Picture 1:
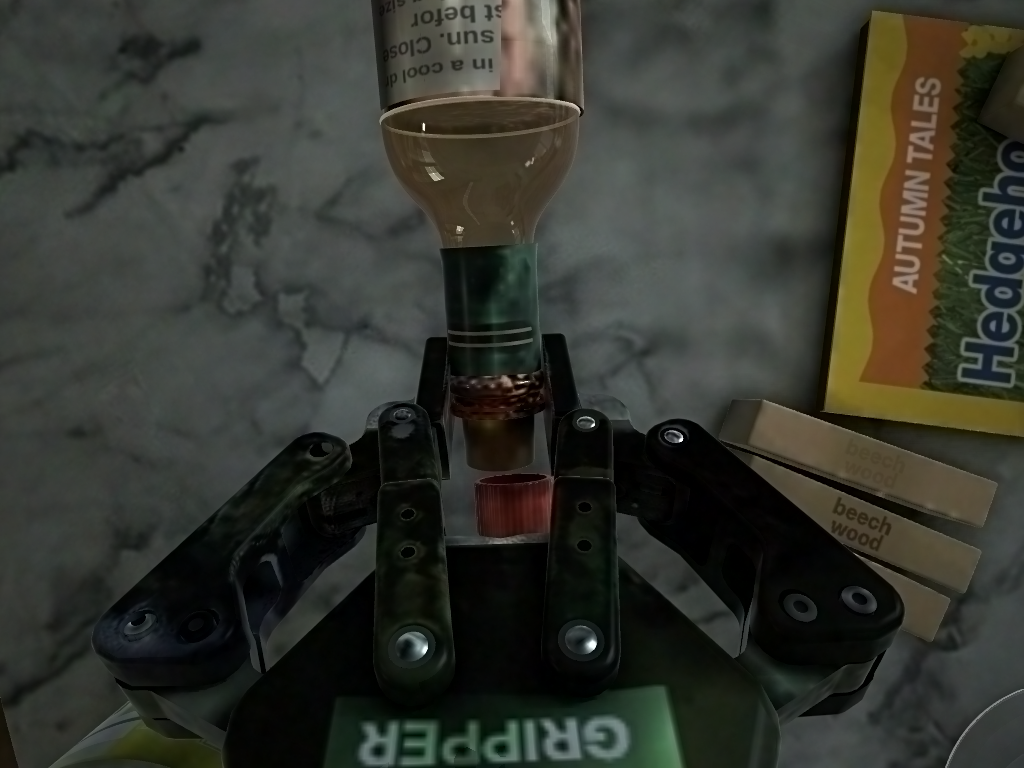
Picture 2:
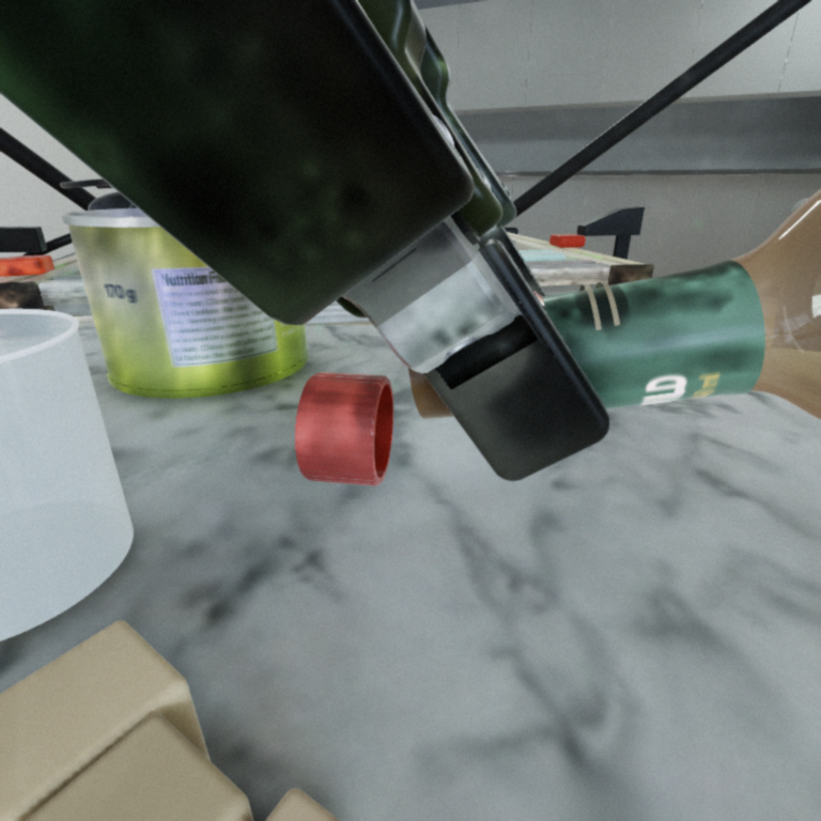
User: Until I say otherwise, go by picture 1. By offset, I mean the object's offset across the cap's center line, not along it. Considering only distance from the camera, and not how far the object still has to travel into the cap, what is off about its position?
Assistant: It is too close to the camera
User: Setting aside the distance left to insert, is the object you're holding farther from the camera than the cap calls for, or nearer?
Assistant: Nearer
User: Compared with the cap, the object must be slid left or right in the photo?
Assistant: Right
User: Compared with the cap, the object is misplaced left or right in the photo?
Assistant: Left
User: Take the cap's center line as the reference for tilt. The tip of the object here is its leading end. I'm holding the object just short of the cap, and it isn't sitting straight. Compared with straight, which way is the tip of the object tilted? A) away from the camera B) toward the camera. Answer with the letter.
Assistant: A
